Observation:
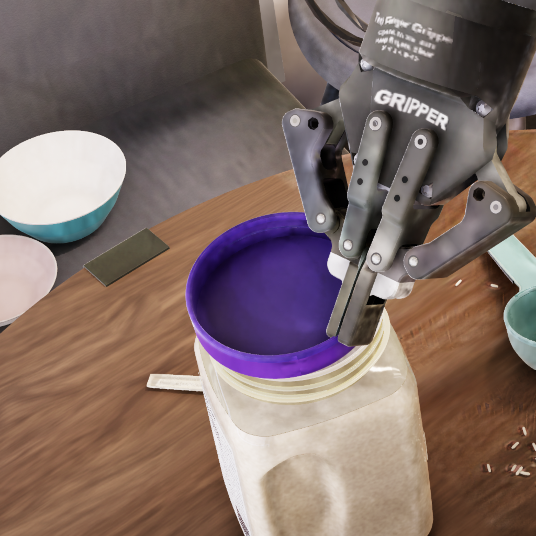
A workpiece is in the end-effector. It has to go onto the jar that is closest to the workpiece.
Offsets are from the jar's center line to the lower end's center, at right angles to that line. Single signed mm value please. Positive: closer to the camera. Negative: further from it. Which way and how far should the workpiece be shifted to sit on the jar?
-7.8
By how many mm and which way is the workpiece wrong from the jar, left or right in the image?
3.7 mm left
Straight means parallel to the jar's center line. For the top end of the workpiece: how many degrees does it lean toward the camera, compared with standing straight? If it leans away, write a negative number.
+4°
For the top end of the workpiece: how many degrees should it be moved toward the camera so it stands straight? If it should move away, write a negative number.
-4°
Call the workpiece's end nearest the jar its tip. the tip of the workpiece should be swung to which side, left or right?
left
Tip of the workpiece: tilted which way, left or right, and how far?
2° to the right
